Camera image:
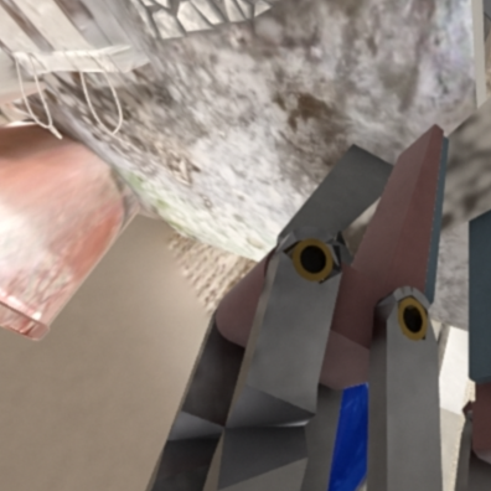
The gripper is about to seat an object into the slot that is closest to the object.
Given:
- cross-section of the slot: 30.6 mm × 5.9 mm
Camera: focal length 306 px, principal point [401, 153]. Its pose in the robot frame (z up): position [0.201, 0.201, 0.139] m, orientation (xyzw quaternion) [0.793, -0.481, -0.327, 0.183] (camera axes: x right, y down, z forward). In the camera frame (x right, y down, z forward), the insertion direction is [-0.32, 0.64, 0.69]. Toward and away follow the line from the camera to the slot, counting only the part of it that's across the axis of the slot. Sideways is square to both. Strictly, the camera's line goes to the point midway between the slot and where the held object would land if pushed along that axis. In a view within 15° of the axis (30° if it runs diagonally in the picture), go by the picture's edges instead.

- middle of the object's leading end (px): [351, 255]
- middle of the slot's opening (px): [361, 249]
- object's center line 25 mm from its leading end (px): [381, 234]
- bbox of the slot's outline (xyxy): [333, 230, 389, 268]
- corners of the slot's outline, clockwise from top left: [339, 230], [389, 258], [385, 268], [333, 239]
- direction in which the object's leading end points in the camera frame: [-0.63, 0.56, 0.53]
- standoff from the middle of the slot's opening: 0.24 cm
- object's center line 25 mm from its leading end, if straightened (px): [363, 232]
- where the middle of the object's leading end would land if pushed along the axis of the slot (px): [350, 257]
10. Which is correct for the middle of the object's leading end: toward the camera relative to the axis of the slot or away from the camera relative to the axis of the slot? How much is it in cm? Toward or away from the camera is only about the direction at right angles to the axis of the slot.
0.68 cm toward
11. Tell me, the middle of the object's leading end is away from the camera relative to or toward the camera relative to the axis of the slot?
toward
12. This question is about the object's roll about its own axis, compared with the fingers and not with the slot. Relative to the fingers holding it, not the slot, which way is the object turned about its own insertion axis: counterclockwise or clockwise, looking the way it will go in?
Clockwise
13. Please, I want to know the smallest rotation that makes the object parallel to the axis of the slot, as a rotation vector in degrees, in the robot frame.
[0, -10, 18]
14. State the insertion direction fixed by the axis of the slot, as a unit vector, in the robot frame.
[-1.00, 0.00, 0.00]
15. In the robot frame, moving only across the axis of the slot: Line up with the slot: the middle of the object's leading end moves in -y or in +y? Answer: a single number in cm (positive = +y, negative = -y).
-0.30
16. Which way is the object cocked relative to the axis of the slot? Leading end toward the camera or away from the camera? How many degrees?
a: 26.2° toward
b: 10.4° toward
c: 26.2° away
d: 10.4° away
b
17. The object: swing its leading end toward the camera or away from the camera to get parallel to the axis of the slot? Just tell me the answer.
away
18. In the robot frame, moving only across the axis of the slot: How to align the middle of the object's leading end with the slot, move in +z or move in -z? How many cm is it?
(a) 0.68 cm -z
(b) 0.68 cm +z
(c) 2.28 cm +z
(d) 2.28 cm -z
a
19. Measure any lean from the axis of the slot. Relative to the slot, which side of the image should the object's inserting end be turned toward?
Right
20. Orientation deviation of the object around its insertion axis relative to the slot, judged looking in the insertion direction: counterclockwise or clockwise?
clockwise
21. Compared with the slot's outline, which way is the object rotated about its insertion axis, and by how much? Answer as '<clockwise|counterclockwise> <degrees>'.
clockwise 13.9
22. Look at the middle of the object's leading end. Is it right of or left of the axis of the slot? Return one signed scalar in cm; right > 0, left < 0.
-0.31
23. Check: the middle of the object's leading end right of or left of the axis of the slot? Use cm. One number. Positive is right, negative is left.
-0.31
